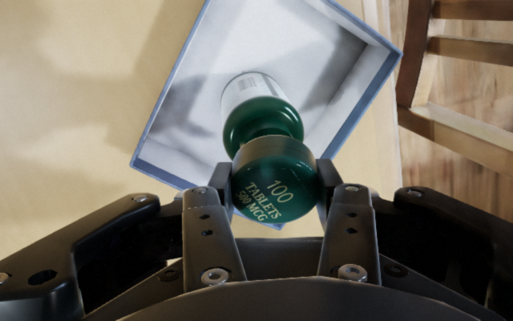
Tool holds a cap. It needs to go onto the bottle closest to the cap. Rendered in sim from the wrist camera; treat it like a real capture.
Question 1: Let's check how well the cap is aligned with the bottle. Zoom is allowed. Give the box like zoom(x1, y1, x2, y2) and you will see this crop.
zoom(180, 80, 330, 230)
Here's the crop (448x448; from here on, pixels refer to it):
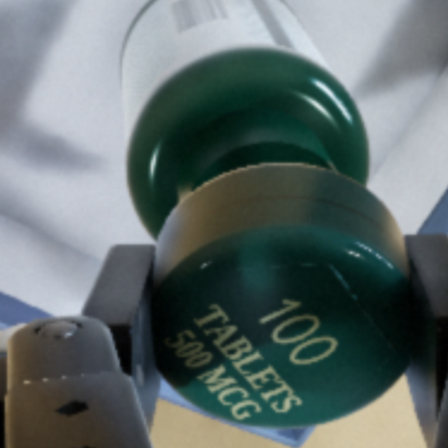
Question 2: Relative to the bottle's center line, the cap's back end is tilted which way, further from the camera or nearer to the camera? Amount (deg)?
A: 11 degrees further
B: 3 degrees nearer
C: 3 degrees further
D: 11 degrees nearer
A
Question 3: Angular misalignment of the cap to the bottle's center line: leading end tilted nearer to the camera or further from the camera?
Nearer
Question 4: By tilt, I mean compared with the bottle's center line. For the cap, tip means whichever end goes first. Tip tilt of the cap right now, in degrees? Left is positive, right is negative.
-10°
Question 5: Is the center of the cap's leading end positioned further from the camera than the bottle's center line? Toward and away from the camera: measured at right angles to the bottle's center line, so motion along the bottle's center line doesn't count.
No
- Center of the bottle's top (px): (267, 221)
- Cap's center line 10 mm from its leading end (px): (281, 306)
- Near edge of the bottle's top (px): (241, 145)
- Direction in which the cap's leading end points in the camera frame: [0.01, -0.62, 0.78]
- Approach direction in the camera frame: [-0.10, -0.42, 0.90]
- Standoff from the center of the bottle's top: 28.9 mm
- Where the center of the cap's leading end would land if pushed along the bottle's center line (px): (255, 193)
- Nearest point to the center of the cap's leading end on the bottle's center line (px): (292, 294)
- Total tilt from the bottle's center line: 15 degrees
